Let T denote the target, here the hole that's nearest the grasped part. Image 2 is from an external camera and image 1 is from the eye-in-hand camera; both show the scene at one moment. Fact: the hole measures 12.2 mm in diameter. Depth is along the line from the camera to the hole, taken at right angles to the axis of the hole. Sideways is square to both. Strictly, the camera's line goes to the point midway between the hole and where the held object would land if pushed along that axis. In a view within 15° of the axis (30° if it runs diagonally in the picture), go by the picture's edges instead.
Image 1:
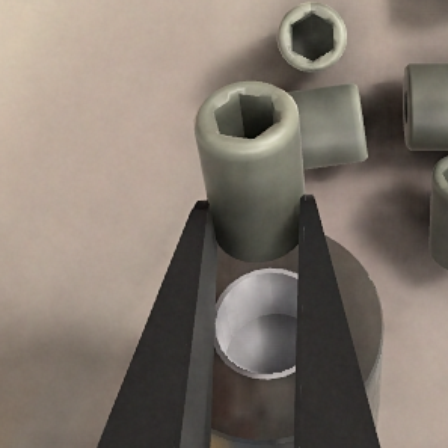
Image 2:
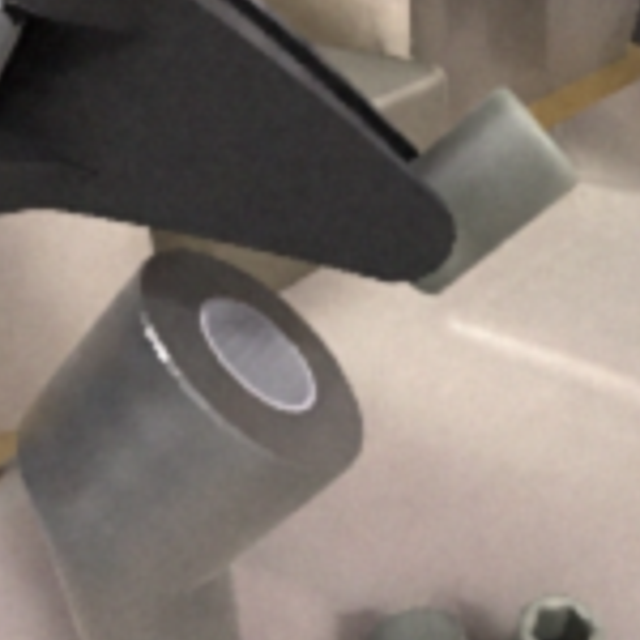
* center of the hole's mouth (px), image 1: (268, 320)
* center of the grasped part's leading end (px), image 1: (261, 227)
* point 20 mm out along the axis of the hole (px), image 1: (255, 221)
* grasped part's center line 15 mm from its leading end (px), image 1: (247, 124)
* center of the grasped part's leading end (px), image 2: (395, 254)
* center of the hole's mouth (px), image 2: (259, 352)
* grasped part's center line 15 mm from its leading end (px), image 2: (529, 143)
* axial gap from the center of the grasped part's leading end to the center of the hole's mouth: 15.4 mm
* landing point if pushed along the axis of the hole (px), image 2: (279, 365)
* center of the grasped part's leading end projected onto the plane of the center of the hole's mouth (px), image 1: (270, 301)
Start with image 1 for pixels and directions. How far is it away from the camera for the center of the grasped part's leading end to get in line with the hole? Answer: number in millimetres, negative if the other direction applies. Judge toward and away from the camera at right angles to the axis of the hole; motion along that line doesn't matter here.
-2.3
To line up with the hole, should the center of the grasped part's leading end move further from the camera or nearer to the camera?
nearer
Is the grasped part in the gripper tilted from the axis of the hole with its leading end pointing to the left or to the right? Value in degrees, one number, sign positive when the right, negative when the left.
0
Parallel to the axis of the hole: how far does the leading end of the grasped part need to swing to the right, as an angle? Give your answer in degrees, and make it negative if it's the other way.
0
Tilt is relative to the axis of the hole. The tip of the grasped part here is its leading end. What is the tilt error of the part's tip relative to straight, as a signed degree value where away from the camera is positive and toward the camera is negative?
-5°
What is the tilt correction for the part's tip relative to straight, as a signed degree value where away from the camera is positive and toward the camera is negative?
+5°
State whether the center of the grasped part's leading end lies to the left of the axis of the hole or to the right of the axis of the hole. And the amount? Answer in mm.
right, 0.5 mm
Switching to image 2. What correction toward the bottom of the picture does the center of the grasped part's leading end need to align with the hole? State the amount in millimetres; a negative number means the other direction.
-2.1
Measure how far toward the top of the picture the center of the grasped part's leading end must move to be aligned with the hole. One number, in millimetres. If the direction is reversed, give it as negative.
2.1
